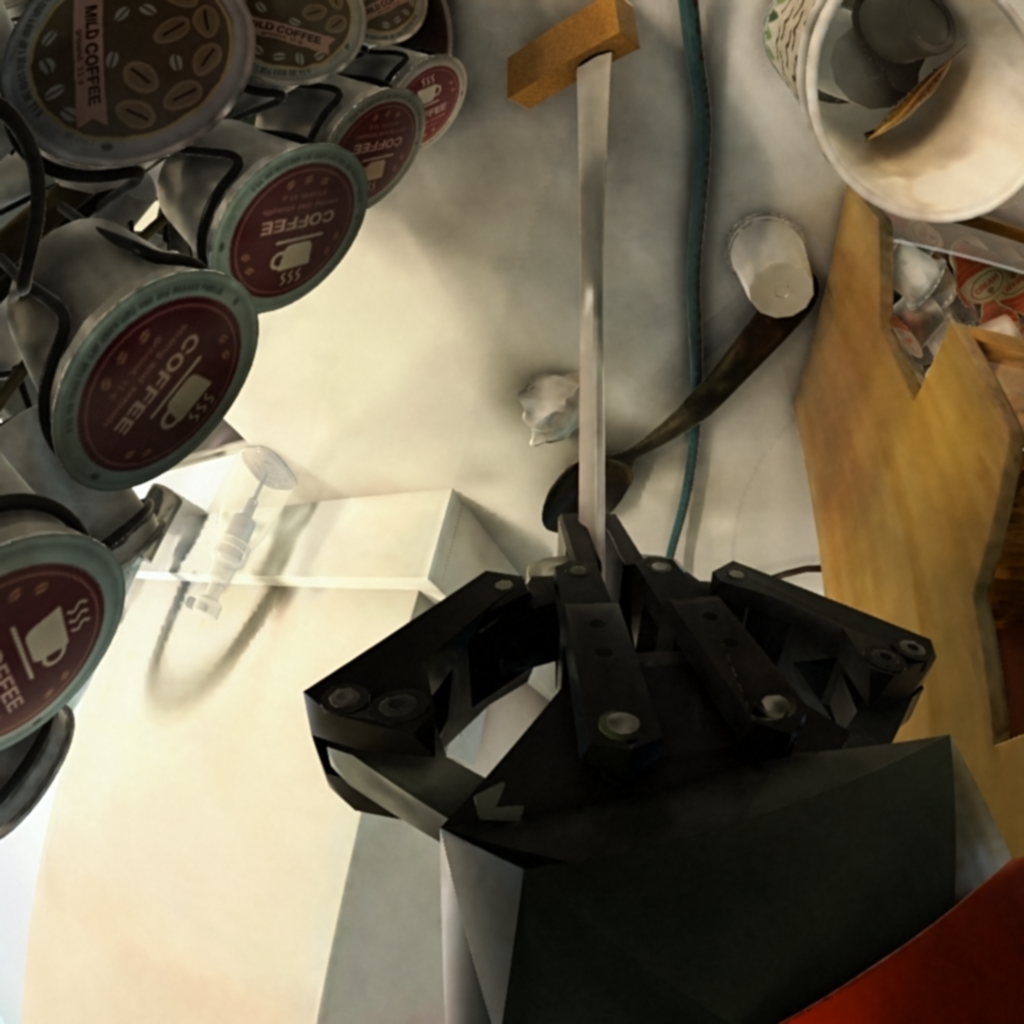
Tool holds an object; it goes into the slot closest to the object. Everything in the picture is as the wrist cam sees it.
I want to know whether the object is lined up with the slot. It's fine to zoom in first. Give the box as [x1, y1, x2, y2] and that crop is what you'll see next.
[460, 0, 640, 180]
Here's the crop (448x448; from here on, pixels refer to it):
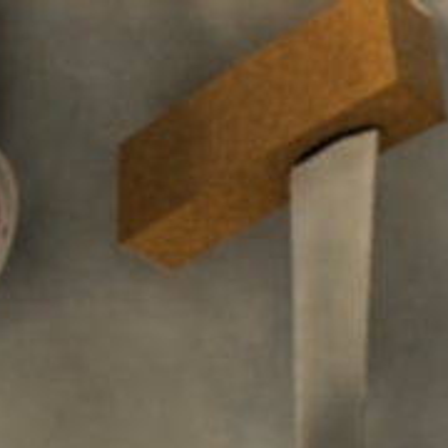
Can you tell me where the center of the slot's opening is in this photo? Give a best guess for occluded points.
(332, 148)
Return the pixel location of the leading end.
(331, 147)
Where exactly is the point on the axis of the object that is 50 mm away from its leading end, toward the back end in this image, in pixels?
(349, 409)
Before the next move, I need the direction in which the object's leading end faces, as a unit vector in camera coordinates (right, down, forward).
[0.01, -1.00, -0.09]
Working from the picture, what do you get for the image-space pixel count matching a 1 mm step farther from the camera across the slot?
4.2
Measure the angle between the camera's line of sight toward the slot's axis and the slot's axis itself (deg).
46°
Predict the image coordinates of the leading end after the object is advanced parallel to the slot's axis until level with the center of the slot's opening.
(330, 141)
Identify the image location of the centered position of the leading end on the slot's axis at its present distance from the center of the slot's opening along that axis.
(332, 154)
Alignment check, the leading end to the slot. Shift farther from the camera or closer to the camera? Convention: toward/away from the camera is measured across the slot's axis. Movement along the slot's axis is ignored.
farther
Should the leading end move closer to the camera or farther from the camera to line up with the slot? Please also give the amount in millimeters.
farther, 1.6 mm
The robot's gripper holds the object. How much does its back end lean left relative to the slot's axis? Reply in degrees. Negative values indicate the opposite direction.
+1
